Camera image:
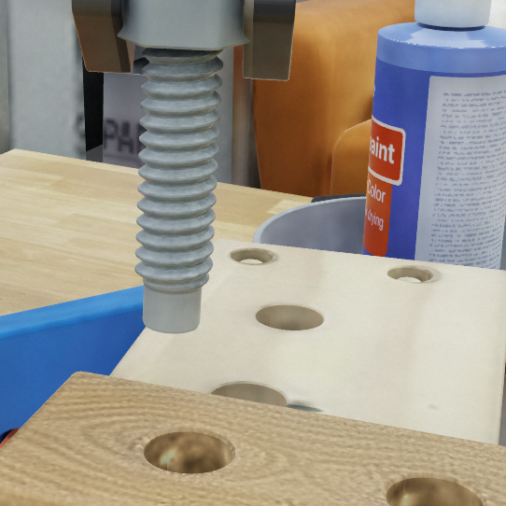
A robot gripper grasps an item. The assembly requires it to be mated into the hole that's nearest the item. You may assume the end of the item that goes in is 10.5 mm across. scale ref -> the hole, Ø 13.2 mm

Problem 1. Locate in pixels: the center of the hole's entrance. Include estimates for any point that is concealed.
[187, 449]

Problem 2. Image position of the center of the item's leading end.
[171, 324]

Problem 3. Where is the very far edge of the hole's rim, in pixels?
[188, 428]

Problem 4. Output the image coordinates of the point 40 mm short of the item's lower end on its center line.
[182, 53]

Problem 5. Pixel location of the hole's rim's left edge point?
[143, 448]

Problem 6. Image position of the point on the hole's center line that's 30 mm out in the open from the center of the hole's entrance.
[193, 261]

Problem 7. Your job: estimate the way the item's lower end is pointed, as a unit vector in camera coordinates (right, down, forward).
[-0.02, 0.96, 0.29]

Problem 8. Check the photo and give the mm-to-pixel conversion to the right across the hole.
6.7

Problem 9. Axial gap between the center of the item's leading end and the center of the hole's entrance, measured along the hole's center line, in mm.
19 mm

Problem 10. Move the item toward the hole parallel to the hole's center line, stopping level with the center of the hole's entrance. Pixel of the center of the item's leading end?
[168, 443]

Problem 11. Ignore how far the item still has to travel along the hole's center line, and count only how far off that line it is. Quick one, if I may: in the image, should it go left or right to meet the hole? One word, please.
right

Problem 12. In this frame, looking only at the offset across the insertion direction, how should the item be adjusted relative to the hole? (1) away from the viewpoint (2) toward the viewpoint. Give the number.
2

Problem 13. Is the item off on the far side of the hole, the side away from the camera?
Yes

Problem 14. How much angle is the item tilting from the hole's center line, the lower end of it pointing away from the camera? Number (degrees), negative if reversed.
-1.2

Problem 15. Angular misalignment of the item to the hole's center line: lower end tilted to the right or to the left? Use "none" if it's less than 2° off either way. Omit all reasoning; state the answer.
none

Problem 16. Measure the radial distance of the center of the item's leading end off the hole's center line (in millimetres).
3 mm
